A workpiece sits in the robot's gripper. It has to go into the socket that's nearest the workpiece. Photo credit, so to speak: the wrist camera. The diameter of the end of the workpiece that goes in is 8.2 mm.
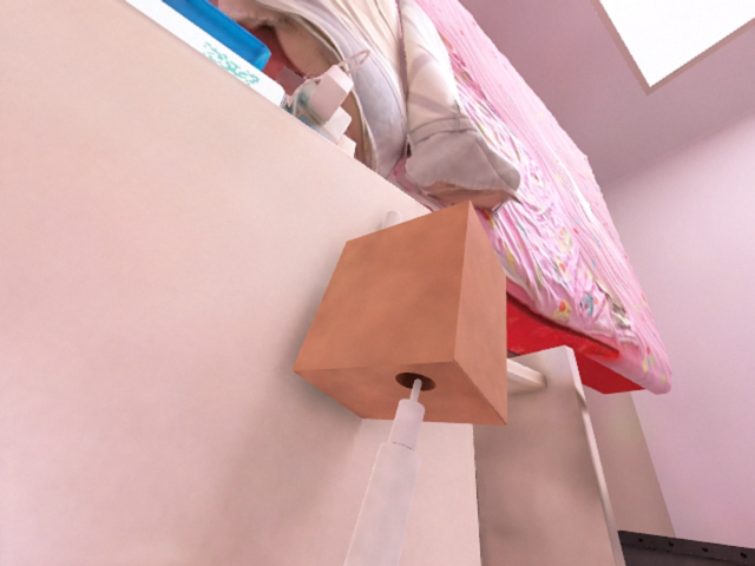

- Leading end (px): (418, 379)

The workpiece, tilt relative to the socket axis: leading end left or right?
Right

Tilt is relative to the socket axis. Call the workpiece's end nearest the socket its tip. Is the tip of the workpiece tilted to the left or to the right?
The tip is tilted to the right.
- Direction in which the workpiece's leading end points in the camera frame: [0.31, -0.69, 0.65]
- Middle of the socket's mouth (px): (415, 382)
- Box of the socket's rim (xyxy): [395, 372, 435, 391]

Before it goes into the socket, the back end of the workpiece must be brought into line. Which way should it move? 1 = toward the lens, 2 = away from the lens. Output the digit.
2

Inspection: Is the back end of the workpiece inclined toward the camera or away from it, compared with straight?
The back end is inclined 5° toward the camera.
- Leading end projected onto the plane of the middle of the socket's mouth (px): (419, 374)

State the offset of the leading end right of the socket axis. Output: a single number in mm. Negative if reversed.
1

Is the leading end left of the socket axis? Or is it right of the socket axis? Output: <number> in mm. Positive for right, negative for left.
1
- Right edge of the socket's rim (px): (436, 386)

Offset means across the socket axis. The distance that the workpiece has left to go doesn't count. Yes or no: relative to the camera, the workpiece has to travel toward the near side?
No

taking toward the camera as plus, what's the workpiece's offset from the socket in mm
+5 mm
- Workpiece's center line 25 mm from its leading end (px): (386, 506)
